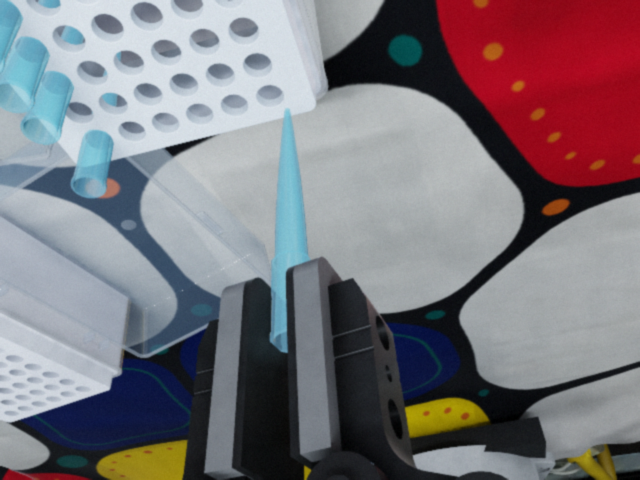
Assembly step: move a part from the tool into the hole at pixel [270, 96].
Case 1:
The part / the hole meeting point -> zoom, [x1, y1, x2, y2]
[190, 40, 350, 200]
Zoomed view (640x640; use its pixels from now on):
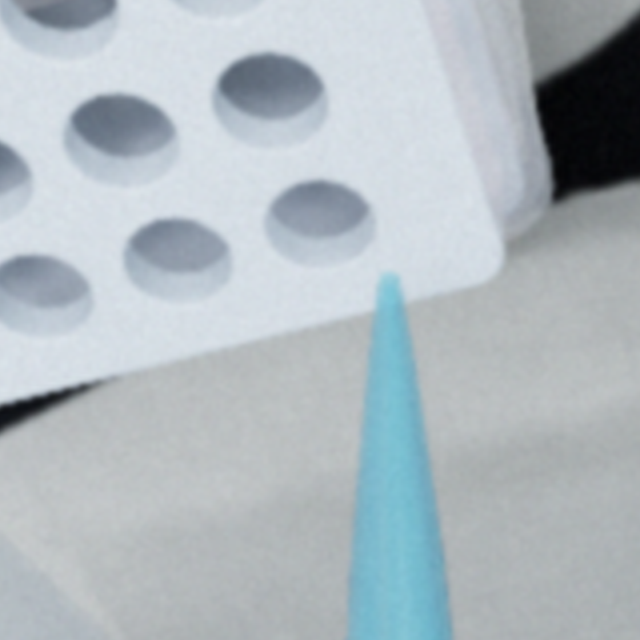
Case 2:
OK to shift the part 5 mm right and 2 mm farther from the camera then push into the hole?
No. That move goes the wrong way. Move the part 5 mm left and 2 mm farther from the camera. Then slide it straight in.
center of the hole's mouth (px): (320, 227)
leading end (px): (389, 281)
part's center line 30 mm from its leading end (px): (398, 596)
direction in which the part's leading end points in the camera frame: [-0.05, -0.77, 0.64]
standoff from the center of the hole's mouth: 9 mm
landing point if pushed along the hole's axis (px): (385, 201)
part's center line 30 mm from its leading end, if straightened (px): (405, 606)
